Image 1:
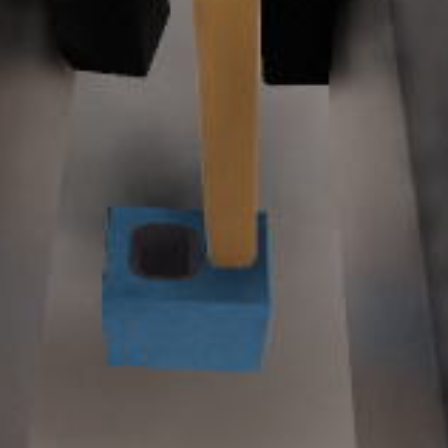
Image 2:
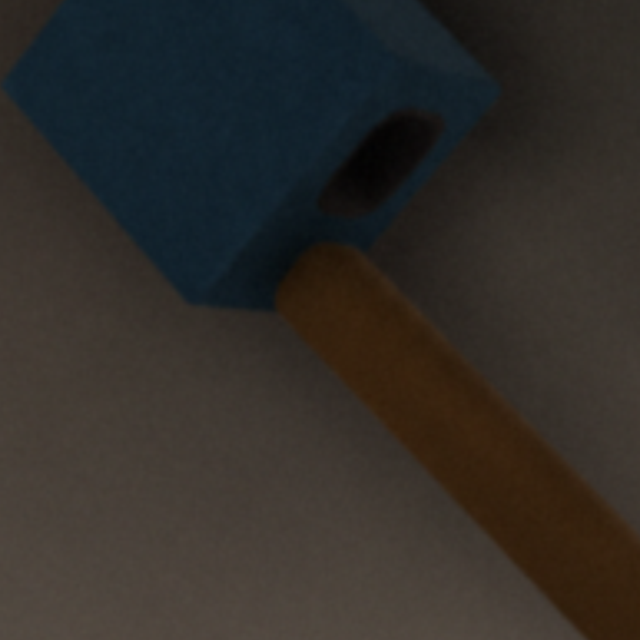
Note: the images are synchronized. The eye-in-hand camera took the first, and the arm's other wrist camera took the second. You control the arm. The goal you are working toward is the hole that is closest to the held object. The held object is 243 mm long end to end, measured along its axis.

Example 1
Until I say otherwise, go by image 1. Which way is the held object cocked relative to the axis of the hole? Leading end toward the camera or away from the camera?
Away
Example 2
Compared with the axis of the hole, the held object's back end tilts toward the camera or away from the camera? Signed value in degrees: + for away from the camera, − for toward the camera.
-5
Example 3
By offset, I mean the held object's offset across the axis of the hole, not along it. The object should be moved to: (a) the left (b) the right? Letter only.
a
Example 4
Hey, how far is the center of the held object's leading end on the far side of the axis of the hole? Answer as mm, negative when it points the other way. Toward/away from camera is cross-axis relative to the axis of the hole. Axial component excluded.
0.3
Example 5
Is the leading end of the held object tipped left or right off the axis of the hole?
Right
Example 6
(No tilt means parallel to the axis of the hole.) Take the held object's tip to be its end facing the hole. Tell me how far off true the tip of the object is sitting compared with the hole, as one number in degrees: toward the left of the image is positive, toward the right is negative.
-3°
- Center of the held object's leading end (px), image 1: (231, 250)
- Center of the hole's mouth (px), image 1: (164, 251)
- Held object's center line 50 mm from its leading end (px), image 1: (226, 59)
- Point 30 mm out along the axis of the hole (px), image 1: (166, 136)
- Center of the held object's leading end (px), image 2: (310, 273)
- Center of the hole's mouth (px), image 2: (381, 163)
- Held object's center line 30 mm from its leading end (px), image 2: (577, 549)
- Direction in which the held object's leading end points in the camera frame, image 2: [-0.62, -0.66, 0.43]
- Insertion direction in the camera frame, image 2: [-0.62, -0.71, 0.34]
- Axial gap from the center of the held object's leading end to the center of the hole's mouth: 1.3 mm
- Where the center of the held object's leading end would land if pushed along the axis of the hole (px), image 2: (299, 260)
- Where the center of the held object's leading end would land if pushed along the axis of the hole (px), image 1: (231, 254)
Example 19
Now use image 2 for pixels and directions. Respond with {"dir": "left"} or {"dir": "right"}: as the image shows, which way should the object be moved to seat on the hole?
{"dir": "right"}
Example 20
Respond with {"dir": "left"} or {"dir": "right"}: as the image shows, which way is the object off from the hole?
{"dir": "left"}
